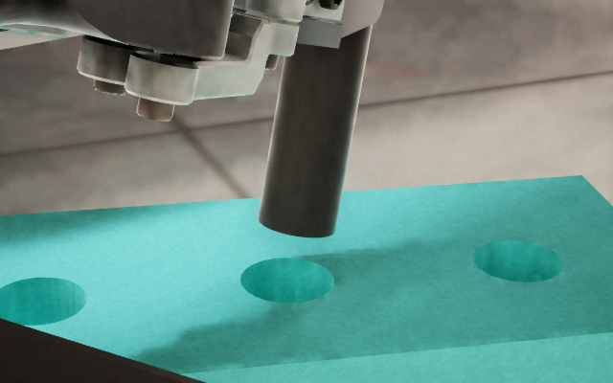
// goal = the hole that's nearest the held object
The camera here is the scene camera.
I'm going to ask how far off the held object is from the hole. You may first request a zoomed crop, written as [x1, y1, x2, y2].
[100, 30, 450, 380]
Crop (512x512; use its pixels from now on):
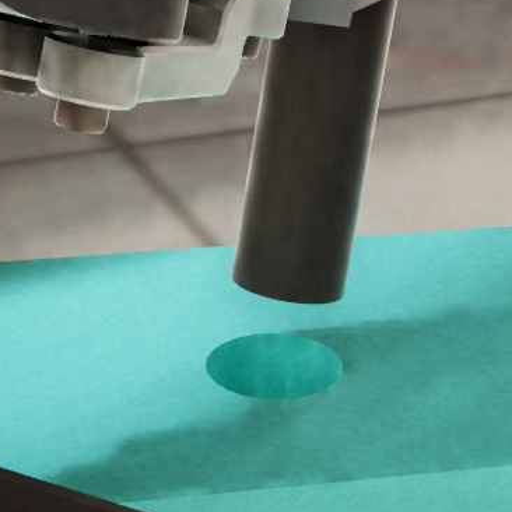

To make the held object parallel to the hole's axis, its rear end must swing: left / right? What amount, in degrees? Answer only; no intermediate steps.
7.9° left

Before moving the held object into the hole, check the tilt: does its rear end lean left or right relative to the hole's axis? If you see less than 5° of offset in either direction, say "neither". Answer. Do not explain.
right

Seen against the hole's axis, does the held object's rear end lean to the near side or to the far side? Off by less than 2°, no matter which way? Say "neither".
far side

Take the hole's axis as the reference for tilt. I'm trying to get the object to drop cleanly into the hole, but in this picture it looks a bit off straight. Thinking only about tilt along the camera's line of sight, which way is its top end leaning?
Away from the camera

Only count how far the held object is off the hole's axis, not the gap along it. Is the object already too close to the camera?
No

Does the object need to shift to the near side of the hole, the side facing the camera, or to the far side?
near

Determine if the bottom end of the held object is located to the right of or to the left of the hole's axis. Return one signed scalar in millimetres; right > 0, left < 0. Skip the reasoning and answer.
+2

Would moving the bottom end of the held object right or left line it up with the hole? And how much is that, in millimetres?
2 mm left

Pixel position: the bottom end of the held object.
(287, 286)

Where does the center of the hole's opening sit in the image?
(274, 365)

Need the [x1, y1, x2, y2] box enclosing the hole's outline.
[205, 333, 342, 399]

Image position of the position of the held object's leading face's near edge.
(288, 302)

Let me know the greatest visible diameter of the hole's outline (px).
137

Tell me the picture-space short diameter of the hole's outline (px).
66

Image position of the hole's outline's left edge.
(205, 363)

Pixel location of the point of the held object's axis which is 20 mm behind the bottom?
(307, 167)

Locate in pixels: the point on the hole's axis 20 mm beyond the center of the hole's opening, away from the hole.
(276, 254)

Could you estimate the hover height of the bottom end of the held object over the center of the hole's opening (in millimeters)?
12

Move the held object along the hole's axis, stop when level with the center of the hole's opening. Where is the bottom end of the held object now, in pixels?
(285, 353)
